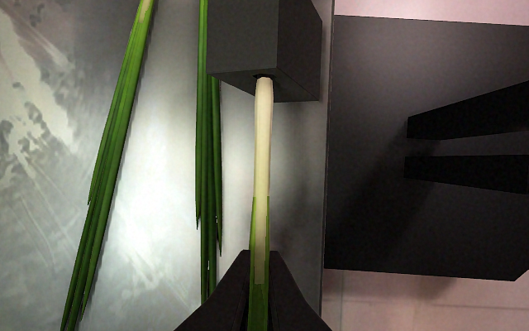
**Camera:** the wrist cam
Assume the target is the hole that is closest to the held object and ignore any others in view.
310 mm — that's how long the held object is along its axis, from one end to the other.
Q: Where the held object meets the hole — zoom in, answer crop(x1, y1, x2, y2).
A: crop(210, 50, 310, 150)
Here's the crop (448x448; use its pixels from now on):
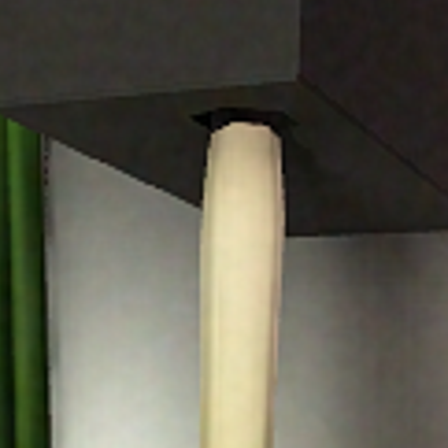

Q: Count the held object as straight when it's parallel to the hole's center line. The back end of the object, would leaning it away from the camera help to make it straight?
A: Yes

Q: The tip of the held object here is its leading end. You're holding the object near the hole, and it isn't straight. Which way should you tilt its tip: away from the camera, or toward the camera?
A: toward

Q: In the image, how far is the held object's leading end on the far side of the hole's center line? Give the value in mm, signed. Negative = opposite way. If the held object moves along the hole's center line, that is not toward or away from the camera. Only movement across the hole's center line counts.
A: -0.1

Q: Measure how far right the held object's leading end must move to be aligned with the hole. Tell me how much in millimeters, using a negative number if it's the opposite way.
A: 0.0
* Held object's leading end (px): (245, 123)
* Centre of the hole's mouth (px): (245, 121)
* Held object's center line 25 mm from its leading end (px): (237, 402)
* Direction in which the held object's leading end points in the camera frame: [0.03, -0.99, 0.17]
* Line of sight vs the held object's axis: 64 degrees

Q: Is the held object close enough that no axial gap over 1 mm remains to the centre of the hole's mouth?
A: Yes
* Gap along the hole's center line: 0.2 mm
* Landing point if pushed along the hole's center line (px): (246, 121)
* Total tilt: 11 degrees
